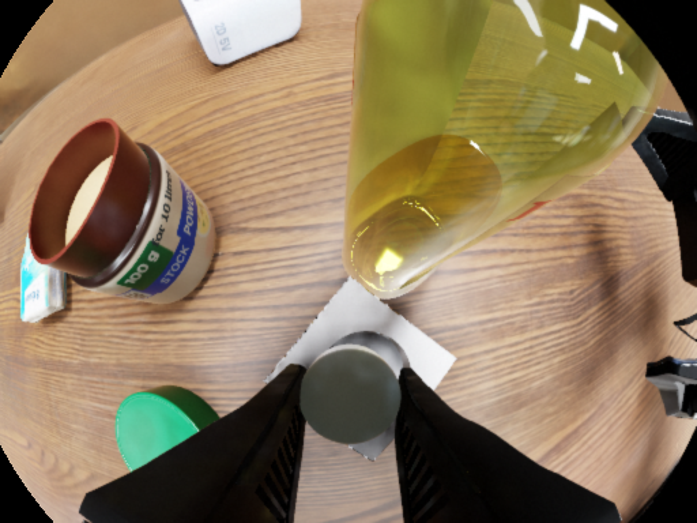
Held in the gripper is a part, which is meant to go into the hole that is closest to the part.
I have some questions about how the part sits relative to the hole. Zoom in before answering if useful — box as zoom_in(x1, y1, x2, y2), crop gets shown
zoom_in(260, 320, 460, 520)
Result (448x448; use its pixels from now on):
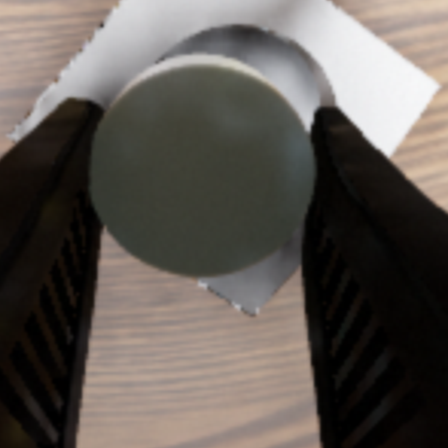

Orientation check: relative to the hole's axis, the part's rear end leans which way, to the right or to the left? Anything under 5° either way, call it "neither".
neither

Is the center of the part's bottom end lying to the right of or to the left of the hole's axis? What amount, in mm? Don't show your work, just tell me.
left, 6.6 mm

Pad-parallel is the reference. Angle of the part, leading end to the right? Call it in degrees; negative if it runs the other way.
-0.8

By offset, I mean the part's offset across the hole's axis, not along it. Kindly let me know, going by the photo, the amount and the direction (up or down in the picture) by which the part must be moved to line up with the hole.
Up, 3.7 mm

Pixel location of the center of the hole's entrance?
(237, 126)

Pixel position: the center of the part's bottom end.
(200, 148)

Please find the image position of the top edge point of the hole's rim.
(237, 24)

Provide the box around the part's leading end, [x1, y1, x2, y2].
[104, 54, 296, 236]

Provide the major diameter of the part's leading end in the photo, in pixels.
193 px

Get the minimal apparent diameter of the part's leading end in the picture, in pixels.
182 px

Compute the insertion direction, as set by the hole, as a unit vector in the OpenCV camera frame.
[-0.02, 0.25, 0.97]

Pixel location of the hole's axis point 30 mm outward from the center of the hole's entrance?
(256, 164)

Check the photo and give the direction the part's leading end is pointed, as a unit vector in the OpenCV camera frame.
[0.00, 0.25, 0.97]

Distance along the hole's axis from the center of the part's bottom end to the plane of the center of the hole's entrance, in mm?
Can't tell exactly when looking along the axis: roughly 0 to 5 mm. A side view would help.

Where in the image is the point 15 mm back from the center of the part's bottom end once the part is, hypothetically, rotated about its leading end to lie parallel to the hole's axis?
(202, 168)

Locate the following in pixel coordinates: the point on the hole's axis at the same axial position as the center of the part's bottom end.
(237, 127)

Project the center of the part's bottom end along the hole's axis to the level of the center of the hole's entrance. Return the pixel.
(200, 146)
